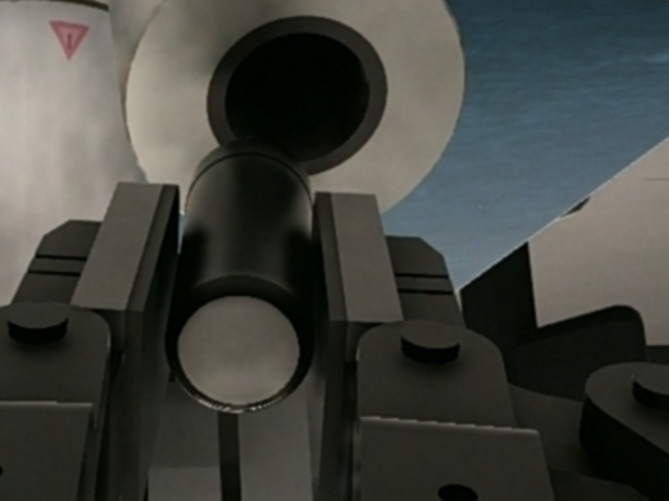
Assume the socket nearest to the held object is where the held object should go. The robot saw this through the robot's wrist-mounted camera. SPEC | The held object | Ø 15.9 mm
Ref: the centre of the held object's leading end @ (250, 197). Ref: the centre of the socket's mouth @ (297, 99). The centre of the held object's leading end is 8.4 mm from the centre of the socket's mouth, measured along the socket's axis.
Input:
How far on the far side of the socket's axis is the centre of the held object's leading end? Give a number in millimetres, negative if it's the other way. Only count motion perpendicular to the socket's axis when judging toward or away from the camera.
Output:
+6.9
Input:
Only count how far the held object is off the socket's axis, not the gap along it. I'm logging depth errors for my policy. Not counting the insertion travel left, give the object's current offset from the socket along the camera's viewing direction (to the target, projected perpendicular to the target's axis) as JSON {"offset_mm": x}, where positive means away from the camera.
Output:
{"offset_mm": 6.9}
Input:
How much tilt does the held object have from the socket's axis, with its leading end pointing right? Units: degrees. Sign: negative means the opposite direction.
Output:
+6
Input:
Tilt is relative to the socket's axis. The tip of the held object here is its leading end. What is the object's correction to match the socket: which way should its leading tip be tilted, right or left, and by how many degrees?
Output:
Left, 6 degrees
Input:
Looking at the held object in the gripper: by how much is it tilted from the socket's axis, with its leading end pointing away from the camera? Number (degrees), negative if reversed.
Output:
+15
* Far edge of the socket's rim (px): (315, 159)
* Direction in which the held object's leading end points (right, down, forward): [0.02, -0.31, 0.95]
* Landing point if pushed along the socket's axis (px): (241, 164)
